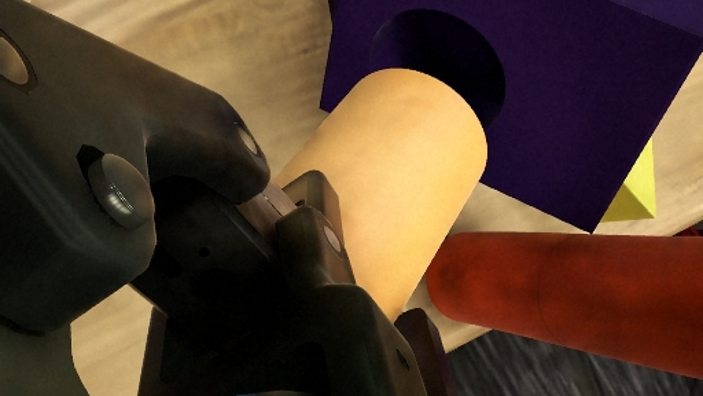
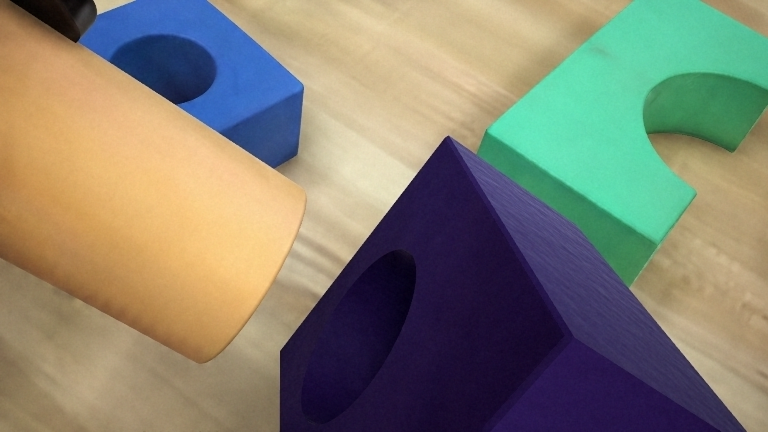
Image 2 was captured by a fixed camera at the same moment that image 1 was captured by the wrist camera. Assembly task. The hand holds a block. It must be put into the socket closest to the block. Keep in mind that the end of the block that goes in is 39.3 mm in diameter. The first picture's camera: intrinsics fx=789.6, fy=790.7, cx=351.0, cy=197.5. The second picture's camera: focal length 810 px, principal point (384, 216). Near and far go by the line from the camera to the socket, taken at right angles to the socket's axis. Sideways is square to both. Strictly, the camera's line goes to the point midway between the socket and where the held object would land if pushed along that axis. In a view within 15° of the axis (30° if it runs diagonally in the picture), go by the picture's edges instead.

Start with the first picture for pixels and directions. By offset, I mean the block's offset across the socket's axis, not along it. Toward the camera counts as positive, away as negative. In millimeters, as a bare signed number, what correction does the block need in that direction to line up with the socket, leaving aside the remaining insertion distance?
-3.3
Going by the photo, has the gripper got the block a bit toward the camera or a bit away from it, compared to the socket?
A bit toward the camera, 3.3 mm.
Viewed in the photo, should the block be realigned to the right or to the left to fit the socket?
Left
